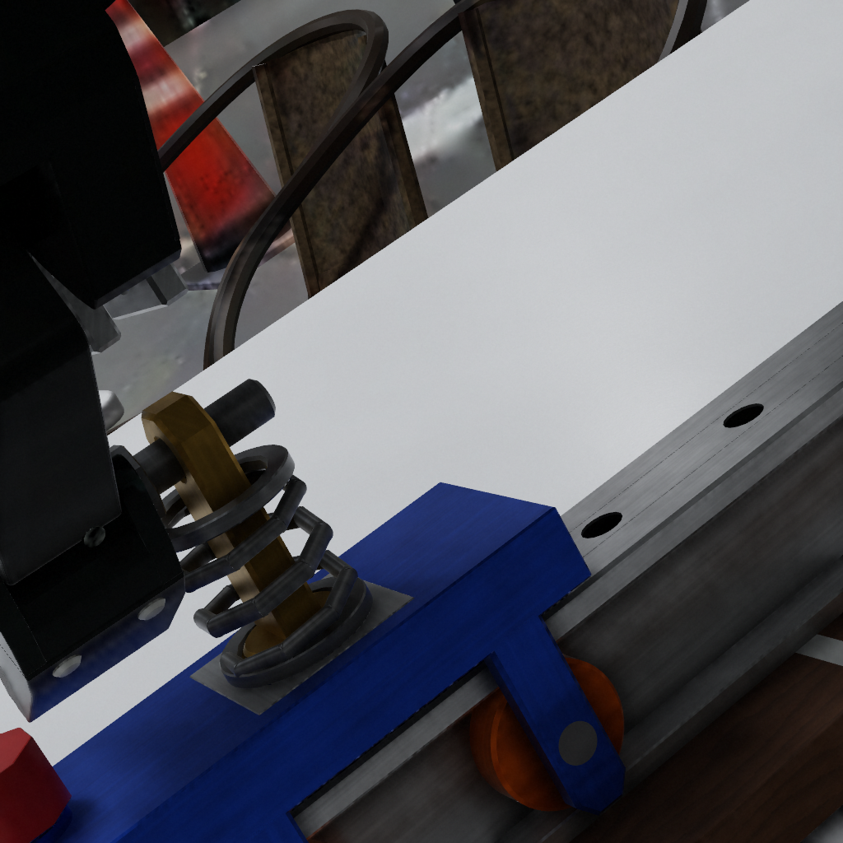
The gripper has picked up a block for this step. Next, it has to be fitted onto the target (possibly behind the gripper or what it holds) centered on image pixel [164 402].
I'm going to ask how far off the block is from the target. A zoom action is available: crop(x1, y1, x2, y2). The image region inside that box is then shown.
crop(0, 250, 220, 470)
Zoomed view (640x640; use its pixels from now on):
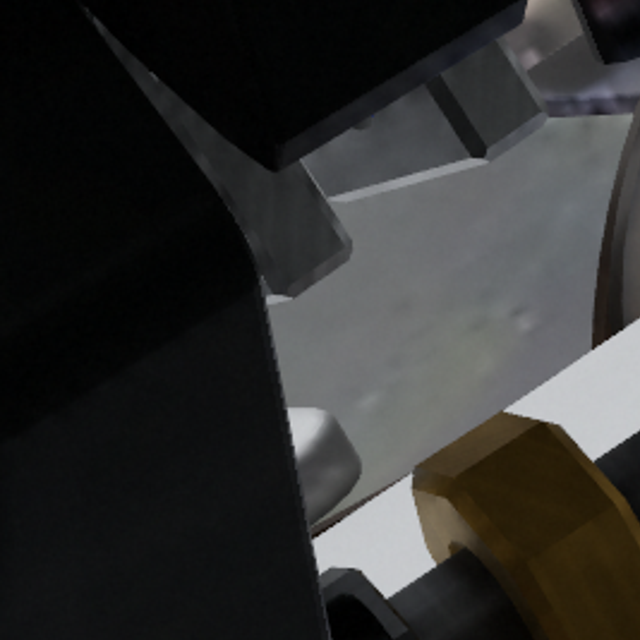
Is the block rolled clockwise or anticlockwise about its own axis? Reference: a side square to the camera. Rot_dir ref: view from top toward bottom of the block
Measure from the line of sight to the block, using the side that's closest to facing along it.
Anticlockwise
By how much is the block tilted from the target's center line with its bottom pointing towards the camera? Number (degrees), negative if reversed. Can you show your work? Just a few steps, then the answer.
If it were straight, the block would be seen about 79° from end-on
It's seen about 84° from end-on
Its top leans 84 - 79 = 5° further from the camera, so its bottom points nearer to the camera
Answer: 5
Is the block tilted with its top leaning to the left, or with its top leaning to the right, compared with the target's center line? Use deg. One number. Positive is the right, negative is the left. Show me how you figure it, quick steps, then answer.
Bottom at [346, 230]
10 mm back along its center line: [250, 82]
If it were straight, that would be at [256, 81]
The difference has a component of 6.4 px to the left
At about 17.7 px/mm, that's 6.4 / 17.7 = 0.4 mm
Its top leans asin(0.4 / 10) = 2° that way, so its bottom points to the right
Answer: -2
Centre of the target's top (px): [478, 443]
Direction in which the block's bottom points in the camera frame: [0.51, 0.83, 0.23]
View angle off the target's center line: 77°
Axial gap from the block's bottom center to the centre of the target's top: 14.8 mm
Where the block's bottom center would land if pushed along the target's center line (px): [476, 445]
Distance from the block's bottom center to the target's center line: 0.4 mm
